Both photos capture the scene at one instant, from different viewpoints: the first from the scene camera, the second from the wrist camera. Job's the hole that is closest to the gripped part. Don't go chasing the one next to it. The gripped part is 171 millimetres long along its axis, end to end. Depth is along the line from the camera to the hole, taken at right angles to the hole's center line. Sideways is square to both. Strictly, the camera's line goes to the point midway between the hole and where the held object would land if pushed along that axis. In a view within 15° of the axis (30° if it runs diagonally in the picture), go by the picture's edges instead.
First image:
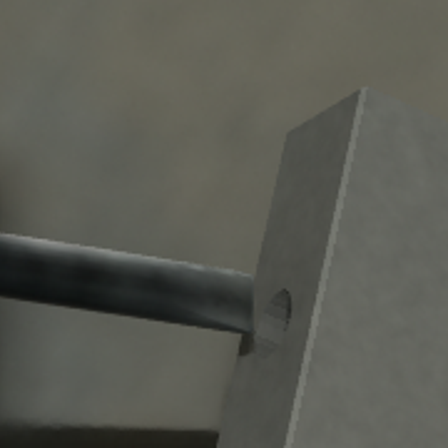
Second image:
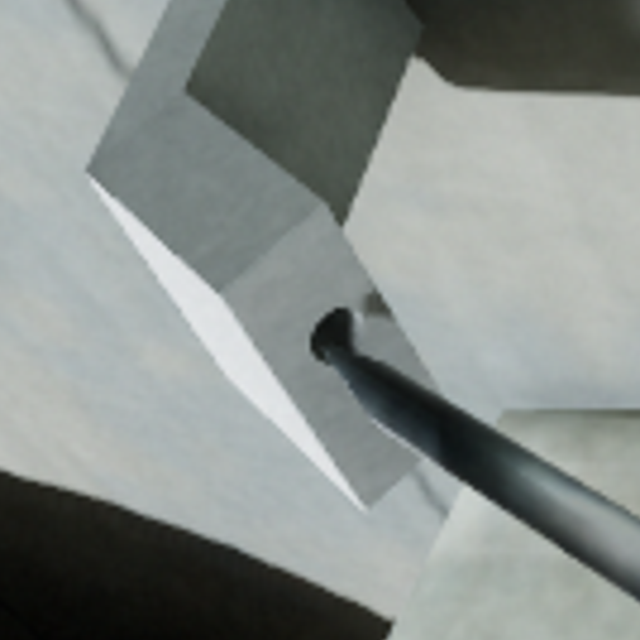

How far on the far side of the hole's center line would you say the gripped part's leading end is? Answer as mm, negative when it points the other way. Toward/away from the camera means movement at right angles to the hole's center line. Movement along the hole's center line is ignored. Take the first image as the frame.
-2
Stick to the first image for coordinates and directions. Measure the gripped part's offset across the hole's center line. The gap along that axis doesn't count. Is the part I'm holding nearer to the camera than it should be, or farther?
It's nearer than it should be.
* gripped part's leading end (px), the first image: (252, 304)
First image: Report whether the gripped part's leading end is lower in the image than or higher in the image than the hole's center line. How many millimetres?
higher, 1 mm
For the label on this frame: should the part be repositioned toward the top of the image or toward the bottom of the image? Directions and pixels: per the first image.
Bottom
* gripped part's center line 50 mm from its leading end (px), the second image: (594, 531)
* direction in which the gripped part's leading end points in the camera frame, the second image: [-0.51, -0.07, 0.86]
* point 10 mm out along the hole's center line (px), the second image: (385, 379)
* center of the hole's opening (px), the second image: (337, 336)
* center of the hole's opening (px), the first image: (273, 324)
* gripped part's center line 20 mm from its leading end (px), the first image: (53, 270)
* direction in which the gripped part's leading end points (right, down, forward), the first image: [0.92, 0.20, 0.34]
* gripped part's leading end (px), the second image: (338, 365)
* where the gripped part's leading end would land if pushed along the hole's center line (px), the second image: (322, 350)
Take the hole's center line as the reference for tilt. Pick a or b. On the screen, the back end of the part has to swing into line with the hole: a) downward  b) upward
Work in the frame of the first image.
b
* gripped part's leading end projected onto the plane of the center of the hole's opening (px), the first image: (284, 318)
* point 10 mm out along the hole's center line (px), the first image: (181, 285)
